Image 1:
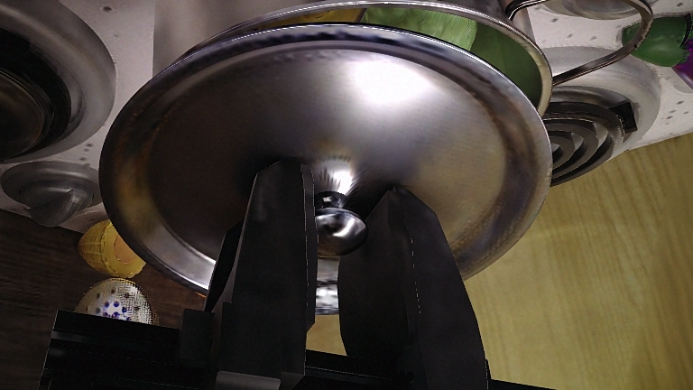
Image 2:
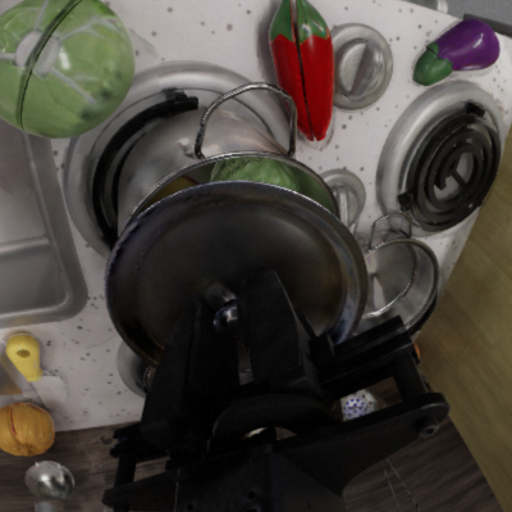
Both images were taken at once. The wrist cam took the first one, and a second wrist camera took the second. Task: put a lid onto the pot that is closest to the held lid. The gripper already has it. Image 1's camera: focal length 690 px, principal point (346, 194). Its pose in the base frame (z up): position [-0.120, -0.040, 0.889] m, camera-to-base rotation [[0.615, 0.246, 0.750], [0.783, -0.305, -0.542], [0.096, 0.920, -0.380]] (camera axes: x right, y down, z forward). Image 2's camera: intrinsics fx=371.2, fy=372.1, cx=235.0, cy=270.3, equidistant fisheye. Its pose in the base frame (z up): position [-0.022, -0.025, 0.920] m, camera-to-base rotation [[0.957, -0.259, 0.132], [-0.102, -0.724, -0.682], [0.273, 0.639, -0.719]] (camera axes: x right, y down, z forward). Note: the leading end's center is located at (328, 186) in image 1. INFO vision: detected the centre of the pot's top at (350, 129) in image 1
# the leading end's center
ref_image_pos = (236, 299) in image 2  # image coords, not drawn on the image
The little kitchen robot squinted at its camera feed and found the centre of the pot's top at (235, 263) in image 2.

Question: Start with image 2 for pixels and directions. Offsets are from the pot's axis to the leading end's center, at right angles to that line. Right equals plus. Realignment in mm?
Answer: 5 mm

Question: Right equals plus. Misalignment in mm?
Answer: -5 mm

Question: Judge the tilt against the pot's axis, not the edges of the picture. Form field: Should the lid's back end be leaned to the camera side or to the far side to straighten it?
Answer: The back end should be leaned 11° to the far side.

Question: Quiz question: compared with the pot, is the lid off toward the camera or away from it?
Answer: Away from it

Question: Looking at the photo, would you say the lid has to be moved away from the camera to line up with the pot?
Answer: No

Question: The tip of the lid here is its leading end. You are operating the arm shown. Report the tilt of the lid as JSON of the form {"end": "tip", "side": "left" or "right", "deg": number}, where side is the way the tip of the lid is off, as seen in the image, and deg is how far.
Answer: {"end": "tip", "side": "right", "deg": 13}

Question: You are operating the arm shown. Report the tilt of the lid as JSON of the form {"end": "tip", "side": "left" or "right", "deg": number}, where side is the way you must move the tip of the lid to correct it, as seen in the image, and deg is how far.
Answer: {"end": "tip", "side": "left", "deg": 13}
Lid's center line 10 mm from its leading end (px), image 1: (329, 221)
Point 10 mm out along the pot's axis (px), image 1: (354, 168)
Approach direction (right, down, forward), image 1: [-0.10, -0.92, 0.38]
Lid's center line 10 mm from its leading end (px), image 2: (236, 317)
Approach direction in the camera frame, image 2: [-0.27, -0.64, 0.72]
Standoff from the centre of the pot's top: 0.014 m
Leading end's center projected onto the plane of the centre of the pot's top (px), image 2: (226, 275)
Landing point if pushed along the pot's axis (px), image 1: (323, 131)

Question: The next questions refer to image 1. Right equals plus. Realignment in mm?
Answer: 6 mm

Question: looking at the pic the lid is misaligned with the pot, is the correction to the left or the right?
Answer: to the right
